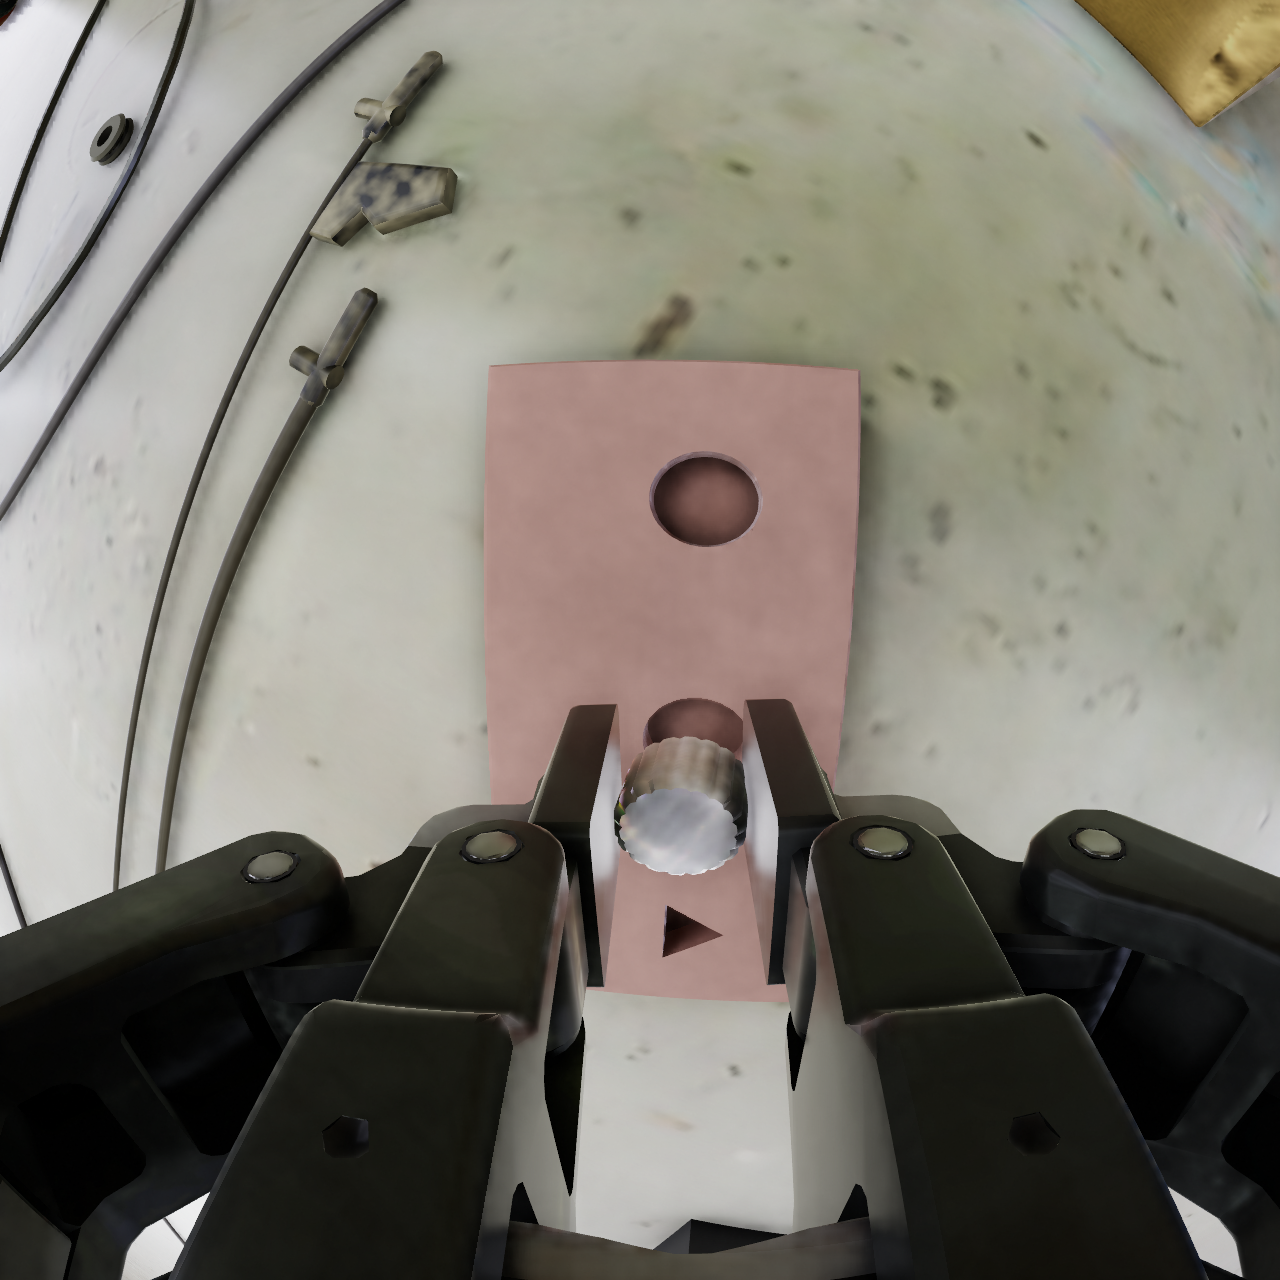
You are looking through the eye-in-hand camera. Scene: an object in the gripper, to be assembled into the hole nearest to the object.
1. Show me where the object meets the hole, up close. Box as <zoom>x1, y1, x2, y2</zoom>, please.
<zoom>550, 620, 790, 860</zoom>
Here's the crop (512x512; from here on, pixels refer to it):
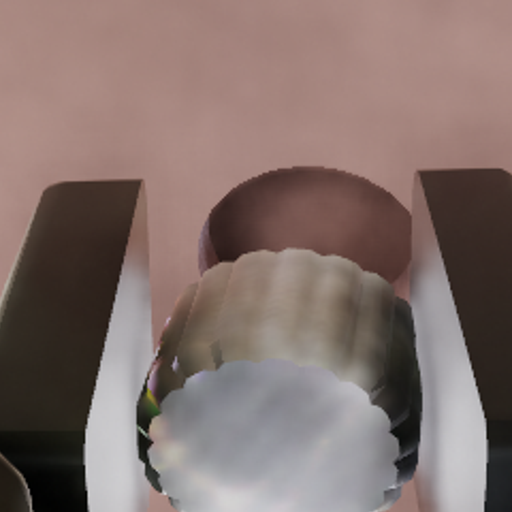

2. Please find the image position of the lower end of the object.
(294, 351)

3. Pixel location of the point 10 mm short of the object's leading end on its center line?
(284, 413)

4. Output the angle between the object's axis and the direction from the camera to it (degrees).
24

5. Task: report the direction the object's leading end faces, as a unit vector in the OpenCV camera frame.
[0.13, -0.18, 0.97]

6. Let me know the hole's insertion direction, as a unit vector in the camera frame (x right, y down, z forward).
[0.11, -0.18, 0.98]

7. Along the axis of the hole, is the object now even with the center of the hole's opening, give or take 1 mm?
no

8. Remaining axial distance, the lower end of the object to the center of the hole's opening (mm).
25.0 mm

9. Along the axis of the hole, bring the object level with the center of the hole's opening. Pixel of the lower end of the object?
(305, 240)

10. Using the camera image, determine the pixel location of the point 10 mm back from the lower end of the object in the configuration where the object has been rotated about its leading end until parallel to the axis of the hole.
(287, 412)

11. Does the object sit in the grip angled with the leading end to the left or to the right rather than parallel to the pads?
right

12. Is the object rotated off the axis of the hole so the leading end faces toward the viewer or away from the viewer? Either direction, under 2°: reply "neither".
neither

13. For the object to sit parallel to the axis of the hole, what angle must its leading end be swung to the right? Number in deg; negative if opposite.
-1

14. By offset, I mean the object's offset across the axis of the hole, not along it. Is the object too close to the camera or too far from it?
Too close

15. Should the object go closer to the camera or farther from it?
Farther
